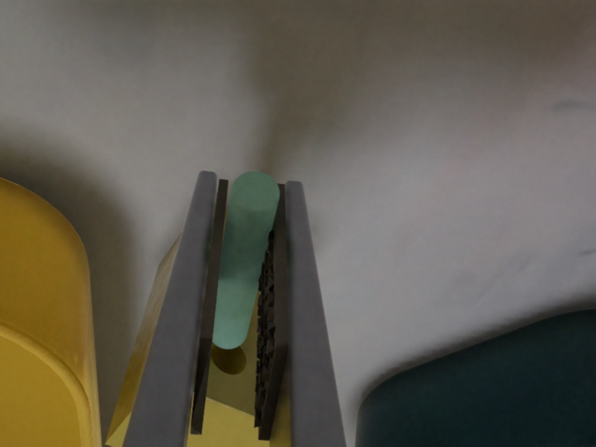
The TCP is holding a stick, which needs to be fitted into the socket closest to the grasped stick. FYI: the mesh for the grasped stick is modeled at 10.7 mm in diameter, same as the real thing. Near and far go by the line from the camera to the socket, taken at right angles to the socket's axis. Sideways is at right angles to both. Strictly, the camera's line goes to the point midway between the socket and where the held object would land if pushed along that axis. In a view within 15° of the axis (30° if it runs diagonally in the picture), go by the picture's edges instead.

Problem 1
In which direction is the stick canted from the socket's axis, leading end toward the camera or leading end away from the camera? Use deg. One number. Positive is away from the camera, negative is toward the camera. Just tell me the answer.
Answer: +26

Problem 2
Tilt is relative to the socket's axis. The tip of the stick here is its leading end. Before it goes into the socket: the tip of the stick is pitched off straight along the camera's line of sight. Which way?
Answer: Away from the lens

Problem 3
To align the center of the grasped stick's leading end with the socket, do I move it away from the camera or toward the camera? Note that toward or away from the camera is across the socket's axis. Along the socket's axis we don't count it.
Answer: toward

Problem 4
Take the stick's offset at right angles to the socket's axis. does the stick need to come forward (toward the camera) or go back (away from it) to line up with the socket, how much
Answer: forward, 1.4 mm

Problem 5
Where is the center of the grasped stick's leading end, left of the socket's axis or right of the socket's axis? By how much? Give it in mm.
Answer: left, 4.8 mm

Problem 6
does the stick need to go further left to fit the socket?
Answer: no

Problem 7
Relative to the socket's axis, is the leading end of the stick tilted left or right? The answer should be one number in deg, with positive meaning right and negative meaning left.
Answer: +10

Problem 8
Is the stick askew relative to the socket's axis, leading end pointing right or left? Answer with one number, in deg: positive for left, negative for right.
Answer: -10
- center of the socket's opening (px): [228, 356]
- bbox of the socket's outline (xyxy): [210, 339, 246, 374]
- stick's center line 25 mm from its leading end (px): [235, 294]
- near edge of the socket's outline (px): [218, 368]
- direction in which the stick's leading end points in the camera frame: [-0.16, 0.49, 0.86]
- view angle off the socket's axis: 43°
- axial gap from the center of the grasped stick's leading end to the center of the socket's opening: 5.8 mm
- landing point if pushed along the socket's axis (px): [218, 342]
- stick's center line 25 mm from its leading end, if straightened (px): [273, 279]
